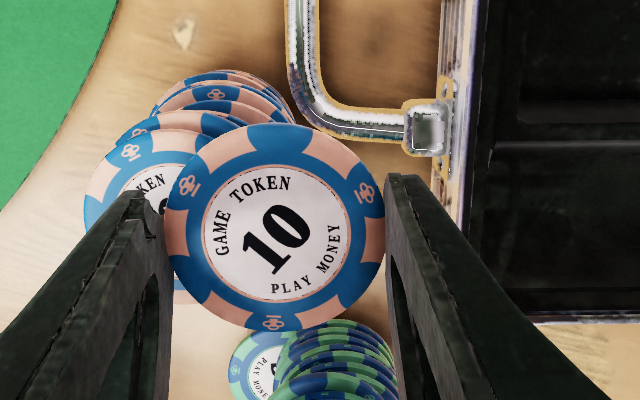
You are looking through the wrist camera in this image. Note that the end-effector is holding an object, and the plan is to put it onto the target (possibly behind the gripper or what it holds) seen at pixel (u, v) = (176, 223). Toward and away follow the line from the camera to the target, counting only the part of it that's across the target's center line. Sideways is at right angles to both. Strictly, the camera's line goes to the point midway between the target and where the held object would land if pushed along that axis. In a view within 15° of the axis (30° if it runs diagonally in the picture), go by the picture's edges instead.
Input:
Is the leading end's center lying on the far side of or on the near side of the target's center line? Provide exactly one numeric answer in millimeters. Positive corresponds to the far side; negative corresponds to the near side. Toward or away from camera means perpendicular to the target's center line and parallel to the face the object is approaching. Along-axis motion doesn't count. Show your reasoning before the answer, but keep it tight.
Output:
Leading end at [277, 229], target at [176, 223]
Gap along the axis ≈ 15.3 mm
Pushed straight on, it lands at [282, 202]
Its miss has a component of 62.2 px to the near side
Scale that way ≈ 4.4 px/mm
Offset = 62.2 / 4.4 = 14.1 mm
Final answer: -14.1

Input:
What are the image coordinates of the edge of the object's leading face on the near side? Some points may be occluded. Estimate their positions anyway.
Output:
[324, 132]

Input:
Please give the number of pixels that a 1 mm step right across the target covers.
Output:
4.8

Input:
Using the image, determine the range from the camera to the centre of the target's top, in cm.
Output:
11.7 cm

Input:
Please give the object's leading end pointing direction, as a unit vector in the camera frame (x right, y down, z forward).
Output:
[-0.04, -0.32, 0.95]
